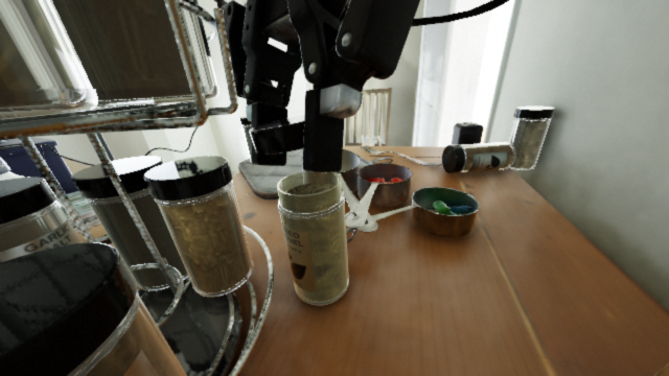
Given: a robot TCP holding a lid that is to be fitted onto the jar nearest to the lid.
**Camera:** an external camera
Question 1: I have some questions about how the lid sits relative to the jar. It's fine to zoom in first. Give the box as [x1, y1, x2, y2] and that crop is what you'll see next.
[240, 110, 390, 260]
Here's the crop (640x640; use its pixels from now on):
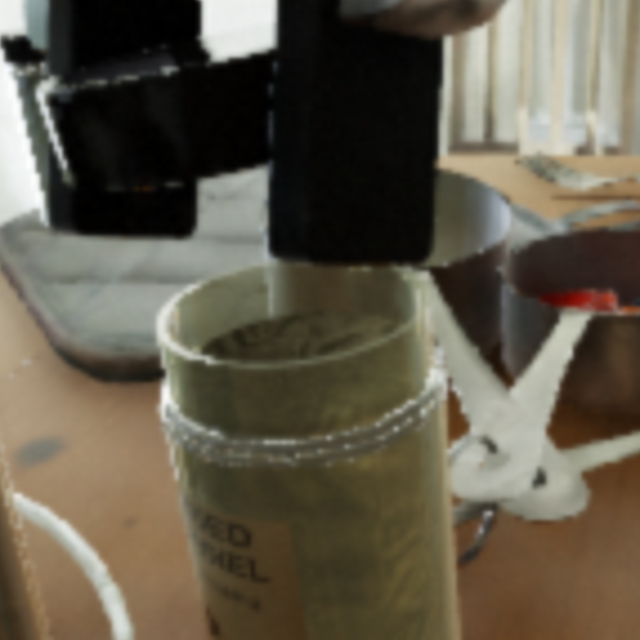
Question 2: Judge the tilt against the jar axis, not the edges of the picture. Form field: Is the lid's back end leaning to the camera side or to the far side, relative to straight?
The back end leans 3° to the far side.
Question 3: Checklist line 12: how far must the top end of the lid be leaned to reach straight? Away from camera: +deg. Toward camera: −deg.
-3°
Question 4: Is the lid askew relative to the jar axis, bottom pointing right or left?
Right
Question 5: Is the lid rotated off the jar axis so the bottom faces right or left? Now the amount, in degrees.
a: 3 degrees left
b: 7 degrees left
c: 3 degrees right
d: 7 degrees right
d
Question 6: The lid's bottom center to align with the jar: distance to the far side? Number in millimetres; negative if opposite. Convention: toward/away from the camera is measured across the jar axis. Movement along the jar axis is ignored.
0.9
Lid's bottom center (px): (234, 138)
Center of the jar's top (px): (294, 304)
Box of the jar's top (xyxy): [156, 256, 429, 367]
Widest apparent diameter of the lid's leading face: 340 px
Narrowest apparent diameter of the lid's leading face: 59 px
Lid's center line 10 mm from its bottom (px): (215, 64)
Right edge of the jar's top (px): (428, 287)
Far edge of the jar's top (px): (286, 258)
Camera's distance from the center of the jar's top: 14.2 cm
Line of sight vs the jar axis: 67 degrees
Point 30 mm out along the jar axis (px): (268, 102)
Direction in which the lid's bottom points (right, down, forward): [0.19, 0.90, 0.39]
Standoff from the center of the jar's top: 25.7 mm
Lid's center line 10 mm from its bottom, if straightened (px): (223, 63)
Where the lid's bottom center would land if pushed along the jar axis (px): (260, 311)
